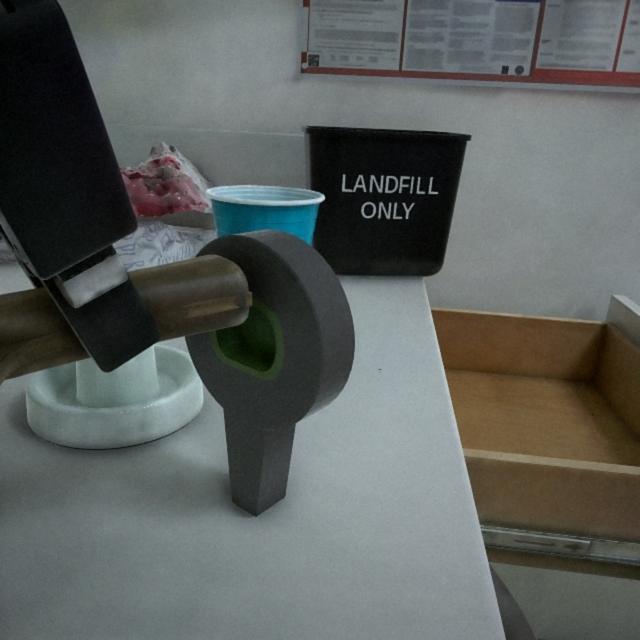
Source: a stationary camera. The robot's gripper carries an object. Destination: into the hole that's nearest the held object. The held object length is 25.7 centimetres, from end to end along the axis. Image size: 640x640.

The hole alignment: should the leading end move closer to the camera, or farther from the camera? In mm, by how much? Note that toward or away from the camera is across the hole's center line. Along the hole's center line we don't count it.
6.4 mm farther
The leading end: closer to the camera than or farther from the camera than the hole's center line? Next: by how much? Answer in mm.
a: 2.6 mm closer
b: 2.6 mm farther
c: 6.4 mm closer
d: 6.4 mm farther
c
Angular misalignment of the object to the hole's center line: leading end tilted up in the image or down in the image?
down
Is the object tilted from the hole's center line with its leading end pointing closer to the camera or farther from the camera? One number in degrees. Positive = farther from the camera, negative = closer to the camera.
-10.5
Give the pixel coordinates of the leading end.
(228, 288)
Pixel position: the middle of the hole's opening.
(244, 336)
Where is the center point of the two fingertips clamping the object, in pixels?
(111, 334)
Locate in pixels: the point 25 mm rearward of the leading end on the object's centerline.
(171, 301)
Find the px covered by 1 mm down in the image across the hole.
2.4
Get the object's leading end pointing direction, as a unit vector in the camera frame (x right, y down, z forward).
[0.76, -0.23, 0.61]
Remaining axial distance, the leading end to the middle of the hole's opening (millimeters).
5.7 mm
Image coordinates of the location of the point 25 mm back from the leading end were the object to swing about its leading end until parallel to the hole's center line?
(177, 301)
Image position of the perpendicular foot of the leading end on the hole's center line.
(234, 339)
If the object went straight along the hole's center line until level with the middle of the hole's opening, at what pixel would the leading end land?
(239, 285)
